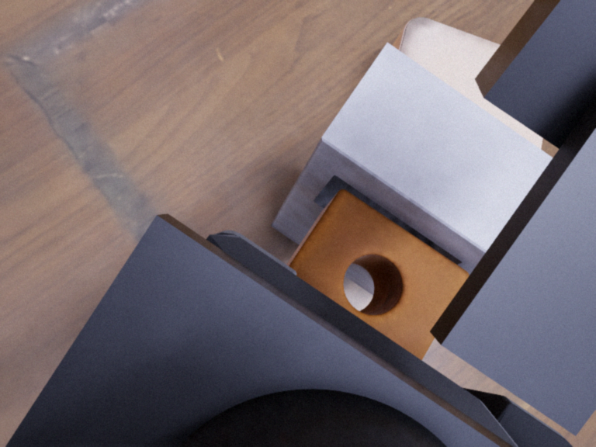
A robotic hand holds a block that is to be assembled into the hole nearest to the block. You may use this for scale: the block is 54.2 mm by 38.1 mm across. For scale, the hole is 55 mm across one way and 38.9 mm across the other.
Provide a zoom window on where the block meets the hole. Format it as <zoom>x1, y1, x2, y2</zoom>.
<zoom>250, 40, 540, 330</zoom>
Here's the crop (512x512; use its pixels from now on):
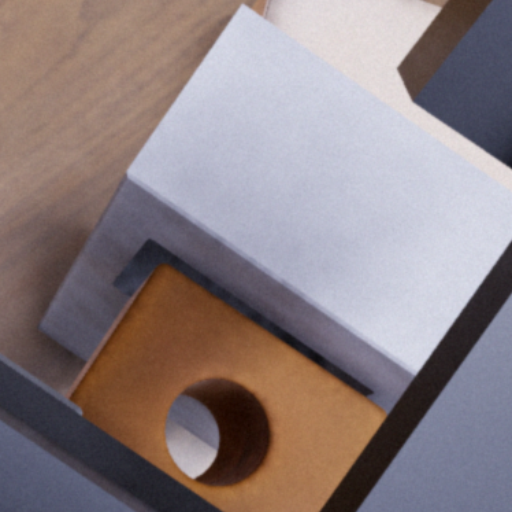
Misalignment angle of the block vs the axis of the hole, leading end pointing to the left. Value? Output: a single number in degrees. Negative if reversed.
-1
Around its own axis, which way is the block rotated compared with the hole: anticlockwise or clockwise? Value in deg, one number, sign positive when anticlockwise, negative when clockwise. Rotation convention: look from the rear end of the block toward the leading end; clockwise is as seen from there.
2
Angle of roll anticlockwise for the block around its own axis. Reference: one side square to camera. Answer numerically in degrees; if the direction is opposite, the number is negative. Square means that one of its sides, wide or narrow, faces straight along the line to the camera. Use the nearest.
-10
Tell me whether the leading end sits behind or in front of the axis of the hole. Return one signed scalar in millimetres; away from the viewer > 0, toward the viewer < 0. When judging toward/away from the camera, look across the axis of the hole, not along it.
-2.4
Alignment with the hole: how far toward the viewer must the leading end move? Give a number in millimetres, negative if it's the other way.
-2.4
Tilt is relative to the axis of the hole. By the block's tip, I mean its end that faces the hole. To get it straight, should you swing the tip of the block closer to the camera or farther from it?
farther
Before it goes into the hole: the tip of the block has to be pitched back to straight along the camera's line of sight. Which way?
Away from the lens
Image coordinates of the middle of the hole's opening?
(231, 333)
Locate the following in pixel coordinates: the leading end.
(248, 348)
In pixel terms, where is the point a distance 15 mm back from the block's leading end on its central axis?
(212, 406)
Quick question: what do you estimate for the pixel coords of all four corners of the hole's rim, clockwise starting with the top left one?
(149, 237), (376, 393), (297, 411), (111, 284)
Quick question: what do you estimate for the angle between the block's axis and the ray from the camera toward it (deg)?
74°
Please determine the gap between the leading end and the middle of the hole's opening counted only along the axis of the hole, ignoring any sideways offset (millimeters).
1.7 mm
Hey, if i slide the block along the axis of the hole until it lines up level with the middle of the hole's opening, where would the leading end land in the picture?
(252, 342)
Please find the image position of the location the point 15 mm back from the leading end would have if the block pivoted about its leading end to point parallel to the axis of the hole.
(214, 406)
